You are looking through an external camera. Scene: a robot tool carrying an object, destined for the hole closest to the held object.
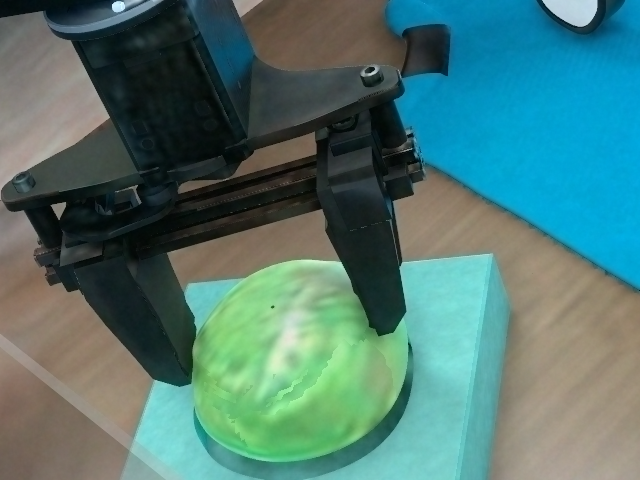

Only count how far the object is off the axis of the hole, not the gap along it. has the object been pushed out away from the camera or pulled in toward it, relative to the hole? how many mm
pulled in toward the camera, 3.3 mm

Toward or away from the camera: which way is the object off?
Toward the camera

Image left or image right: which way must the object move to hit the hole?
Image left
